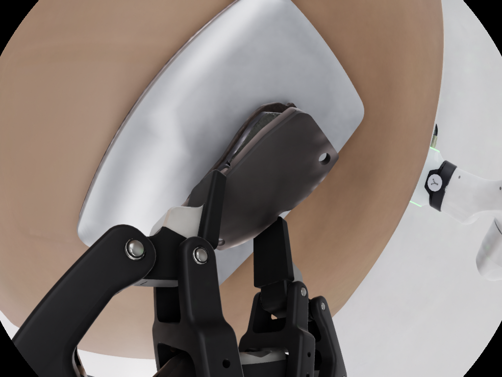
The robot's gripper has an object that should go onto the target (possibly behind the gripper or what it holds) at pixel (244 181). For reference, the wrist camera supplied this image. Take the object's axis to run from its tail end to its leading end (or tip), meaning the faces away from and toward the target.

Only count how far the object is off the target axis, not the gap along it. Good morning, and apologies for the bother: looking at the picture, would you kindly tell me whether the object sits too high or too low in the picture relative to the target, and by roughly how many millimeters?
Too high, by 9.0 mm

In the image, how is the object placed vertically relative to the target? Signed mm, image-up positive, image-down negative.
+9.0 mm

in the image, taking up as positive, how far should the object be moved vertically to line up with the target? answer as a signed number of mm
-9.0 mm

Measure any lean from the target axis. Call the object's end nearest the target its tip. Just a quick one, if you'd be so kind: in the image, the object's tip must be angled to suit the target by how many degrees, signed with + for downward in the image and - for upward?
+8°

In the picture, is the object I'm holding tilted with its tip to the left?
No

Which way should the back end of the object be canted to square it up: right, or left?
It should be canted right.

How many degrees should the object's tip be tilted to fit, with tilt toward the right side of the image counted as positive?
-11°

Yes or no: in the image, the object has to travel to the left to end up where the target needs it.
No

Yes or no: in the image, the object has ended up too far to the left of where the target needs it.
Yes
